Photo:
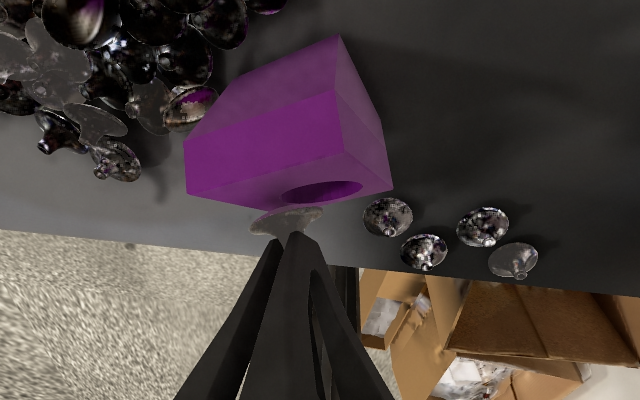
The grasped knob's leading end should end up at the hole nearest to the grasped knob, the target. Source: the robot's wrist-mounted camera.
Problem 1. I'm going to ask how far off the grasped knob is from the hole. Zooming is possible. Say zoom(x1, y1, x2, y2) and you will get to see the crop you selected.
zoom(120, 90, 400, 370)
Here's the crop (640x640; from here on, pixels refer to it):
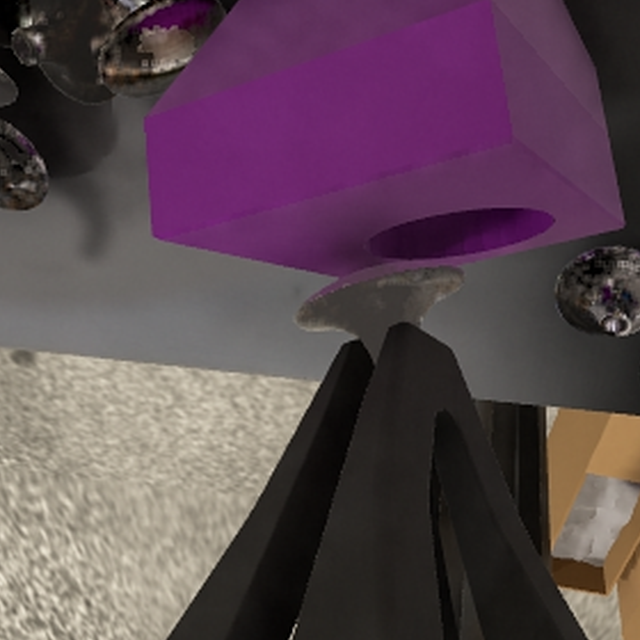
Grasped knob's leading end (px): (374, 270)
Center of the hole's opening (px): (459, 236)
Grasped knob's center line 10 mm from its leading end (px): (389, 325)
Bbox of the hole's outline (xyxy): [364, 207, 554, 259]
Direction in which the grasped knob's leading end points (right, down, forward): [-0.27, -0.94, 0.22]
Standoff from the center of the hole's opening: 4 mm
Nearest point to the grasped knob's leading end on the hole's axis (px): (463, 260)
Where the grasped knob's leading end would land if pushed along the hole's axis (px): (371, 246)
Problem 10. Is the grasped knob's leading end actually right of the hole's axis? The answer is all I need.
No
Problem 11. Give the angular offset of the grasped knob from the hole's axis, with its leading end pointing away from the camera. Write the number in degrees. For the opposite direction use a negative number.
1
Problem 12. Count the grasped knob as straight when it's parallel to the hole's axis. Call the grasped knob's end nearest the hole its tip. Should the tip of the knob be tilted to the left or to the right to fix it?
The tip should be tilted to the right.
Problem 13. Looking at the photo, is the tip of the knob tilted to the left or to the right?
To the left.
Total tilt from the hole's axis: 8 degrees
